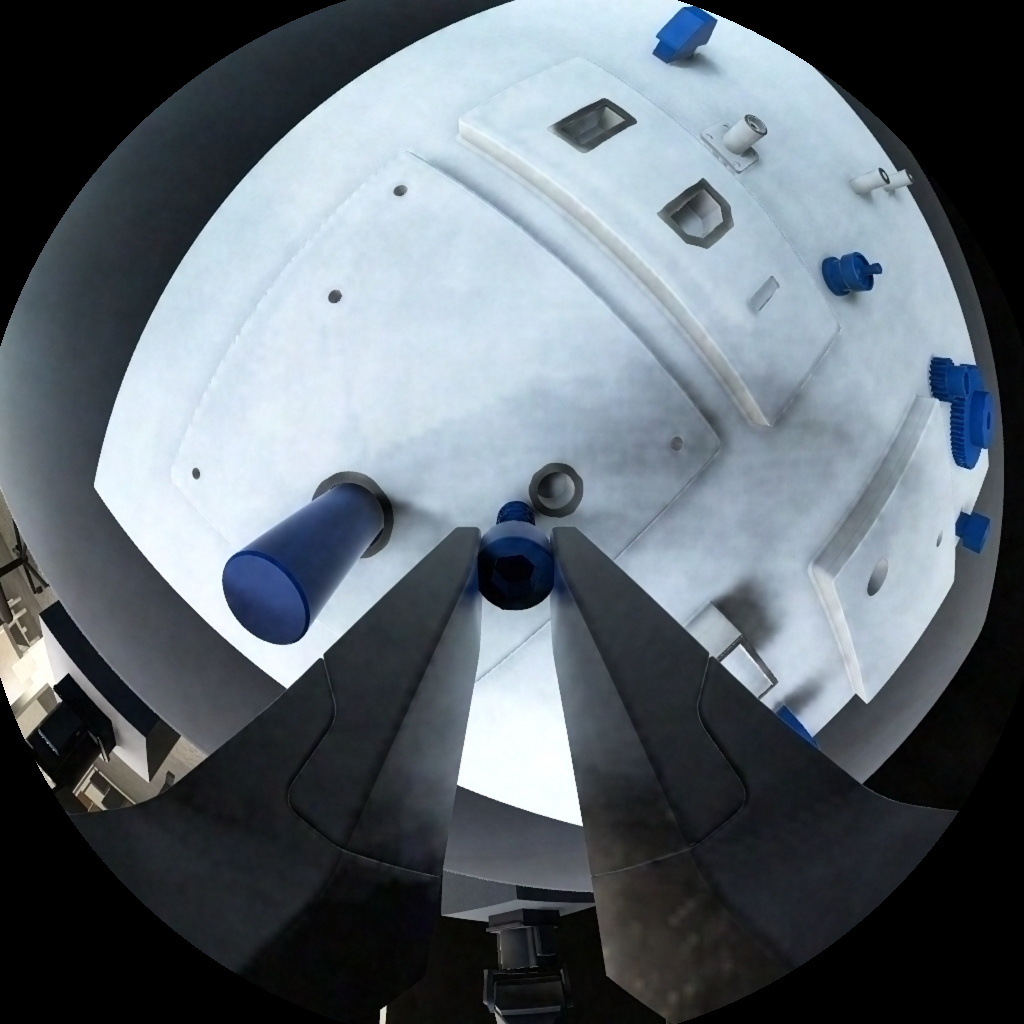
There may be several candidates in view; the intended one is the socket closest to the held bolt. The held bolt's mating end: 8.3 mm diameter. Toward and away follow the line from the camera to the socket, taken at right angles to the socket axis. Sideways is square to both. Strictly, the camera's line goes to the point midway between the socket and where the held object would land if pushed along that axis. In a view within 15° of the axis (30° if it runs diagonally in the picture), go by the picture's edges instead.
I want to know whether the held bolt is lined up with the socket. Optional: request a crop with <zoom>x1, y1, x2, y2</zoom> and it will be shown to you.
<zoom>440, 410, 620, 590</zoom>
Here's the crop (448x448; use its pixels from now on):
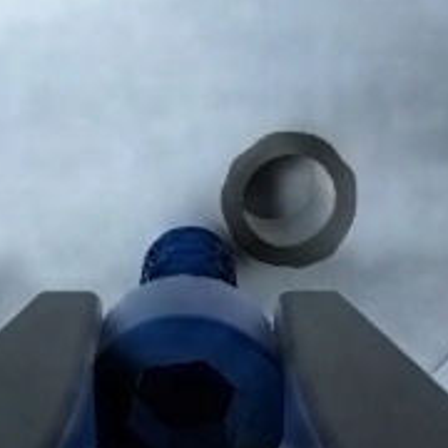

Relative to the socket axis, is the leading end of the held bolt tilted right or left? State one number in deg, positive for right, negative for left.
4

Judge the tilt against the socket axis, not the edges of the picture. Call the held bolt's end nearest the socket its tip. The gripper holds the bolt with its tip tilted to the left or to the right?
The tip is tilted to the right.

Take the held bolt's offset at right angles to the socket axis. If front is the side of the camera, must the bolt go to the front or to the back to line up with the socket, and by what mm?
To the front, 1.2 mm.

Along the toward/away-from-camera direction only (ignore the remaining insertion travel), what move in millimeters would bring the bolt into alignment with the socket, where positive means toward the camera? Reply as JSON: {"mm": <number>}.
{"mm": 1.2}

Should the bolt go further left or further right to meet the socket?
right

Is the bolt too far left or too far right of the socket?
left

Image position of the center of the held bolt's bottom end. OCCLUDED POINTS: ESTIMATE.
[189, 268]

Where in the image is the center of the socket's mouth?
[290, 201]

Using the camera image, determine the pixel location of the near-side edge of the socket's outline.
[271, 158]

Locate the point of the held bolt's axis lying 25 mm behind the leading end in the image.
[187, 389]

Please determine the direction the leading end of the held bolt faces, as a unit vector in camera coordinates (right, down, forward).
[0.01, -0.30, 0.95]

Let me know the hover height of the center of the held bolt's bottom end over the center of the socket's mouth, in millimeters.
2.2 mm

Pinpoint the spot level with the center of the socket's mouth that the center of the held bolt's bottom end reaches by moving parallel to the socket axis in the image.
[187, 261]

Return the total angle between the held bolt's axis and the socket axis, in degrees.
4 deg
